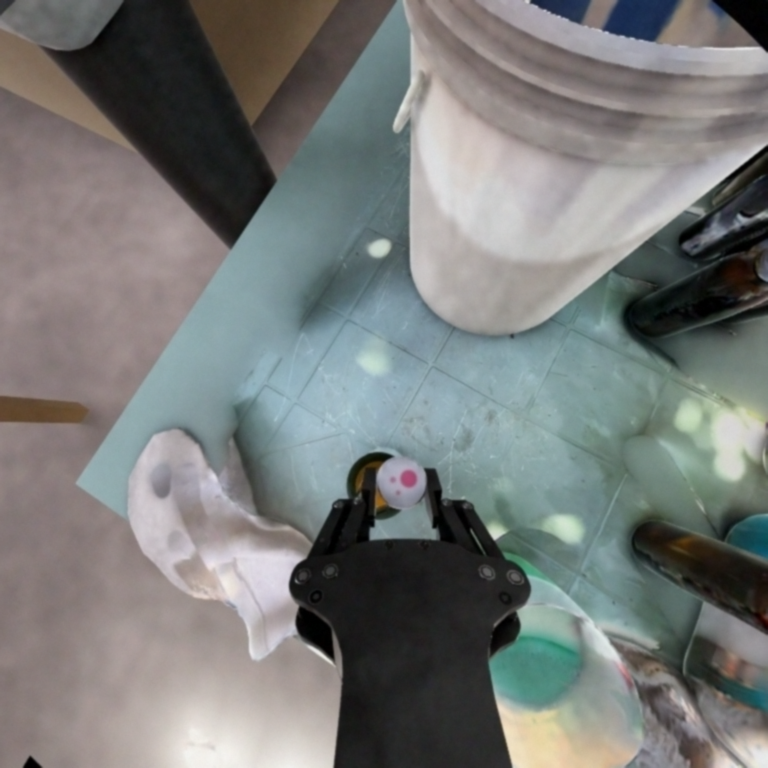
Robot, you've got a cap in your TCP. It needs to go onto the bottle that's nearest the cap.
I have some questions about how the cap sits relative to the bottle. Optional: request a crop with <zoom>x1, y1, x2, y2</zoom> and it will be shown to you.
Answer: <zoom>340, 430, 470, 560</zoom>
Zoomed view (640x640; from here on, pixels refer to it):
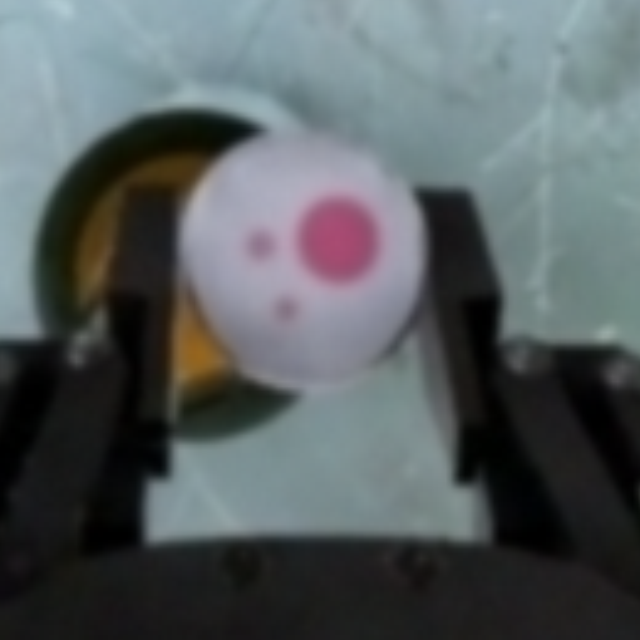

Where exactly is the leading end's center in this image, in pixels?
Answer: (295, 249)

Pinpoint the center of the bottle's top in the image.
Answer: (169, 329)

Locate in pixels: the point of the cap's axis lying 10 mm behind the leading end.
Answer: (300, 253)

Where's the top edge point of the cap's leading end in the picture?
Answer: (293, 130)

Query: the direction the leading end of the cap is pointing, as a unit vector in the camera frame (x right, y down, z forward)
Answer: [-0.01, 0.27, 0.96]

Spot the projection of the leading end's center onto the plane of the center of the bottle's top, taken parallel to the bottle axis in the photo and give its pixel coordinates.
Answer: (295, 240)

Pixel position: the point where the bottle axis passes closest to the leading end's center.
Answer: (165, 340)

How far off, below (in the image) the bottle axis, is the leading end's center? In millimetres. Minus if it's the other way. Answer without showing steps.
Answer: -11.2

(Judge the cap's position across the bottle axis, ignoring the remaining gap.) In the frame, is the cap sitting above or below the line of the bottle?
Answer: Above

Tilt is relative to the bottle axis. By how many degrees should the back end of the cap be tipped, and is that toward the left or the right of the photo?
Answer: 4.0°, toward the left.

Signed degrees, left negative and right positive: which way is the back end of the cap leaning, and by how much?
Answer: +4.0°

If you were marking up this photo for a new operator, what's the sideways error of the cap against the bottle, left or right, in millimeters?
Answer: Right, 16.5 mm

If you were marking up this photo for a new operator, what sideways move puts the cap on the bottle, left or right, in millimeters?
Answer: Left, 16.5 mm

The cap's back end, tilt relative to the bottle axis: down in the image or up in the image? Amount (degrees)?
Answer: 6.4° up

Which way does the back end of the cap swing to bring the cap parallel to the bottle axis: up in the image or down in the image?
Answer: down
